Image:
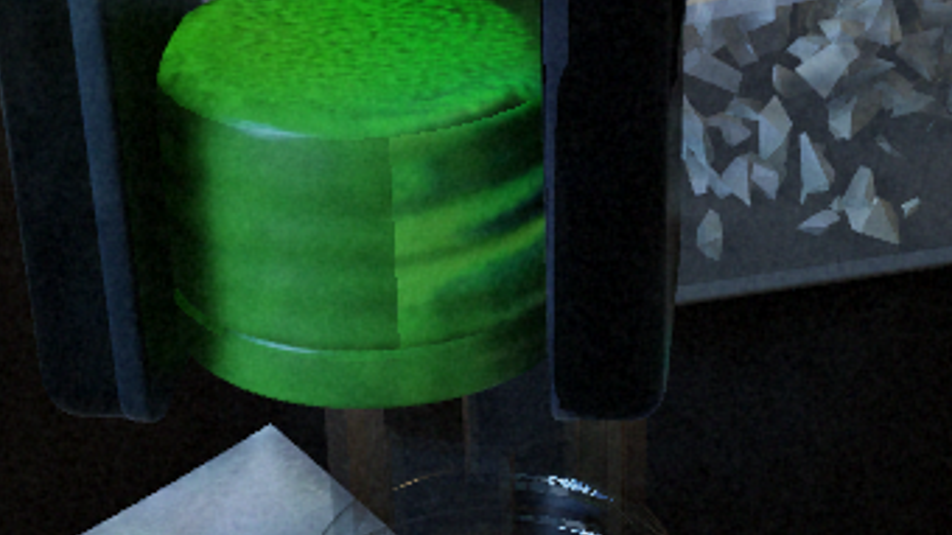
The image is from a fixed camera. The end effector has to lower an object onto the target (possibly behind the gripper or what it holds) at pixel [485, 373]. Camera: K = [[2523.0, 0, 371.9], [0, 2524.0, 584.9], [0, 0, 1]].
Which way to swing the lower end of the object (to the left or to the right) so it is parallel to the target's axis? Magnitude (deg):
0 degrees
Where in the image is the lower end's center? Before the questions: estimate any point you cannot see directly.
(379, 305)
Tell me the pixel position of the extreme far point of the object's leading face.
(377, 212)
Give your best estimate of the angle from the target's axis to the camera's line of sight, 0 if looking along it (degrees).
59
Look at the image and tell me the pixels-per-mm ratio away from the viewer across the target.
8.1
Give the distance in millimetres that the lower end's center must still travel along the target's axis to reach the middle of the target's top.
6 mm
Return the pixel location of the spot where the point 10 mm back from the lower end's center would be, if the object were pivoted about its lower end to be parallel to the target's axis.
(369, 158)
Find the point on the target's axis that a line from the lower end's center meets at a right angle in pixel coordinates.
(482, 294)
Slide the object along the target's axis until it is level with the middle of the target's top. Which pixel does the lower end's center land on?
(384, 384)
